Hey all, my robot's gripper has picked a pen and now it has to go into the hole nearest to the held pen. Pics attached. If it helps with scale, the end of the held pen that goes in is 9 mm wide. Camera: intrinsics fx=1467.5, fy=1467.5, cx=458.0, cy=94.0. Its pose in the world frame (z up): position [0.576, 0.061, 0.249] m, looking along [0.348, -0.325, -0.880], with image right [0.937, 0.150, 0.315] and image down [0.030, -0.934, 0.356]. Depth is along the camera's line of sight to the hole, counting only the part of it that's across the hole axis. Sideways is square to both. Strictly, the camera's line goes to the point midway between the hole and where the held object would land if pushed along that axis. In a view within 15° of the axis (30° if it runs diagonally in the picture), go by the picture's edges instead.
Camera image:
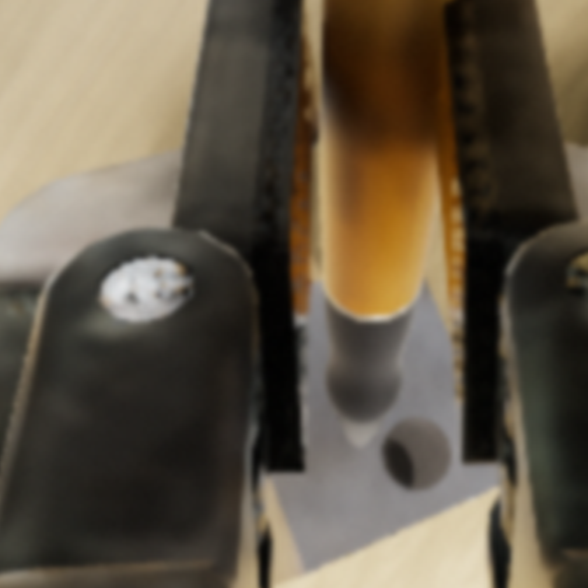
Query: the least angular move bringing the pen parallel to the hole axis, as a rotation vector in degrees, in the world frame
[11, 10, -9]
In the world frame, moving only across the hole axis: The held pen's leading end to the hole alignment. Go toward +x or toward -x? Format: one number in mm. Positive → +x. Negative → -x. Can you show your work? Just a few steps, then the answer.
Move toward the bottom of the picture ≈ 5.9 mm, along [0.40, -0.68, 0.62]
Move further from the camera ≈ 8.0 mm, along [0.92, 0.30, -0.27]
x: 5.9 × 0.4 + 8.0 × 0.92 = 9.7 mm
So: 9.7
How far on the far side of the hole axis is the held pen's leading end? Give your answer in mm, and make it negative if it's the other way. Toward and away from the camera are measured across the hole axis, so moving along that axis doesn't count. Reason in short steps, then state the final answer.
Leading end at (359, 437), hole at (417, 453)
Gap along the axis ≈ 4.1 mm
Pushed straight in, it lands at (351, 442)
Its miss has a component of 53.4 px nearer to the camera
Scale that way ≈ 6.65 px/mm
Offset = 53.4 / 6.65 = 8.0 mm
So: -8.0
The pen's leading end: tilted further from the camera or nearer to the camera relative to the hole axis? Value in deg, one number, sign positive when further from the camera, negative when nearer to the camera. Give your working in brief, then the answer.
Leading end at (359, 437)
50 mm back along its center line: (372, 284)
If it were straight, that would be at (483, 363)
The difference has a component of 54.1 px nearer to the camera
At about 8.31 px/mm, that's 54.1 / 8.31 = 6.5 mm
Its tail end leans asin(6.5 / 50) = 7° that way, so its leading end points further from the camera
So: 7
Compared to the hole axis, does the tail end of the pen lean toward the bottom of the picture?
no
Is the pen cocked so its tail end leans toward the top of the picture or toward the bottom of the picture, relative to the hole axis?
up
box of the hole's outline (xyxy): [382, 417, 451, 490]
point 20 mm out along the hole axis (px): (463, 430)
